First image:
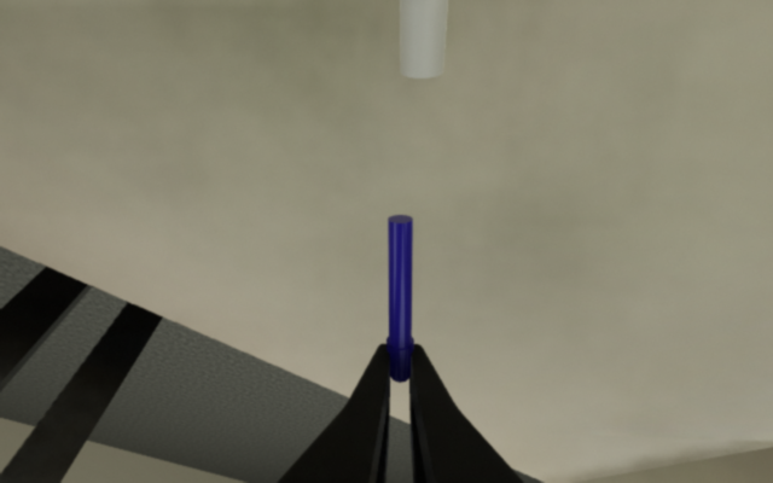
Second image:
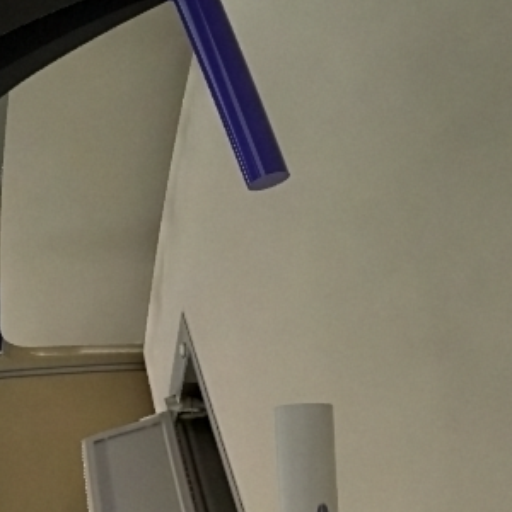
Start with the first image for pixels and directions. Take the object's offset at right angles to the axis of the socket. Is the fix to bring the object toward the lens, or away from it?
Away from the lens, 5 mm.
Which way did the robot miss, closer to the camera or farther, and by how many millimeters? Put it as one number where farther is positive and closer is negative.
-5 mm
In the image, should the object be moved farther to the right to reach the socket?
Yes
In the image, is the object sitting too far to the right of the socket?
No
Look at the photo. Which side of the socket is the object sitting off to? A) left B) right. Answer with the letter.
A
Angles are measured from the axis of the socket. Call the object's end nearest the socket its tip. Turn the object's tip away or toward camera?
toward
